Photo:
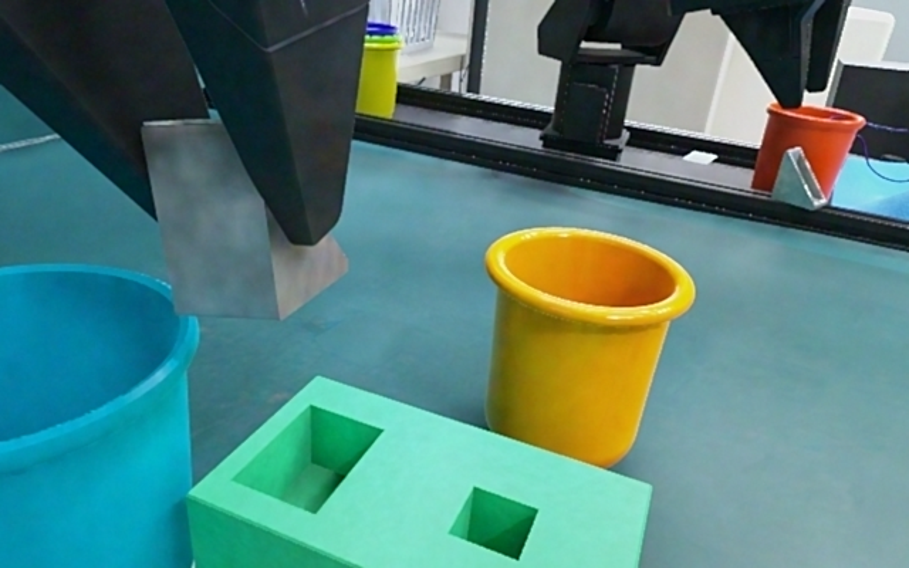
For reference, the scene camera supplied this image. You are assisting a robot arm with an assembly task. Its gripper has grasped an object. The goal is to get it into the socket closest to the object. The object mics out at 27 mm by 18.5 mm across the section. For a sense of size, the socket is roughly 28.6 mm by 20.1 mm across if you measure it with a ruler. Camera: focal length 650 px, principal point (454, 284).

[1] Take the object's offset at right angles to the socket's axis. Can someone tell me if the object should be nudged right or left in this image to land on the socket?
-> It should be nudged right.
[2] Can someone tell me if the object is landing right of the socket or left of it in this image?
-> It's landing left of it.
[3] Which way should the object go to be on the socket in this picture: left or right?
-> right
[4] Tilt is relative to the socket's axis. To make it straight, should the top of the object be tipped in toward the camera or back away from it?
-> It should be tipped 10 degrees in toward the camera.
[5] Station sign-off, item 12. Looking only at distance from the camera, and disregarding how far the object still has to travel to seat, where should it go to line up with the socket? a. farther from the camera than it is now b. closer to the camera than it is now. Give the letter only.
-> a
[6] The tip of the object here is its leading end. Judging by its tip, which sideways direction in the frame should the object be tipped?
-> Left
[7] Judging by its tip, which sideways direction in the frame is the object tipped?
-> Right
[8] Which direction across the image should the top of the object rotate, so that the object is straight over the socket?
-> Right
